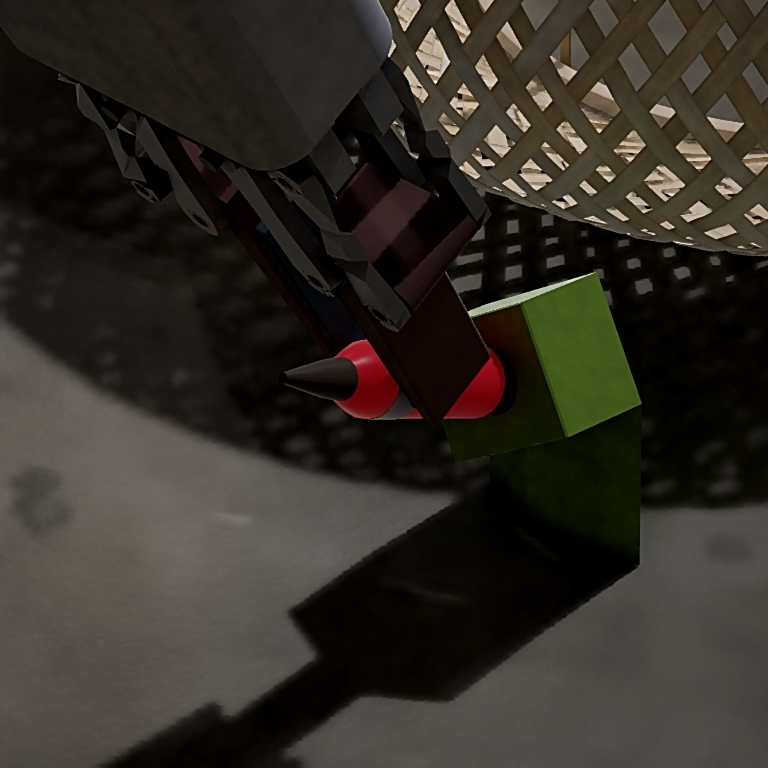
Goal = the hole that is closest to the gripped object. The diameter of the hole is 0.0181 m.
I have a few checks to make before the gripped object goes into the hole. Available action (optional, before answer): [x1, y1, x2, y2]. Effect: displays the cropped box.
[280, 270, 560, 550]
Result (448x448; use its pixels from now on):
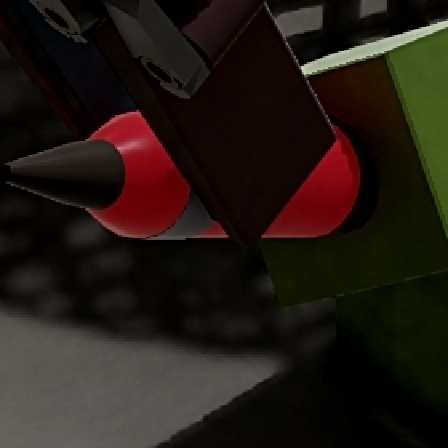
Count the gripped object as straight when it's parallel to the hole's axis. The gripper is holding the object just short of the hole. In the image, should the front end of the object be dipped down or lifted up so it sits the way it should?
up
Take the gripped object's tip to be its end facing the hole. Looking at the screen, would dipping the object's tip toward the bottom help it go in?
No
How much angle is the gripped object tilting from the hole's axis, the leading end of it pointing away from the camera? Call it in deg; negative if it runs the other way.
12
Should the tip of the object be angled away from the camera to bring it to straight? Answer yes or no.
no
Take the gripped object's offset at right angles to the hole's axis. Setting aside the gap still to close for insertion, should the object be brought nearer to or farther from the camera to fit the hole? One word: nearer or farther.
farther
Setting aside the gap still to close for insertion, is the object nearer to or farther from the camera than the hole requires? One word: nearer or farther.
nearer
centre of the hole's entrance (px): [331, 173]
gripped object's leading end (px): [318, 177]
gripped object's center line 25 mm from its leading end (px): [215, 176]
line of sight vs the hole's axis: 46°
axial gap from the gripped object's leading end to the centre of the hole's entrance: 3 mm
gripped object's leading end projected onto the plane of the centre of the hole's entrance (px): [334, 170]
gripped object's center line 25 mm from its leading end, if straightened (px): [203, 226]
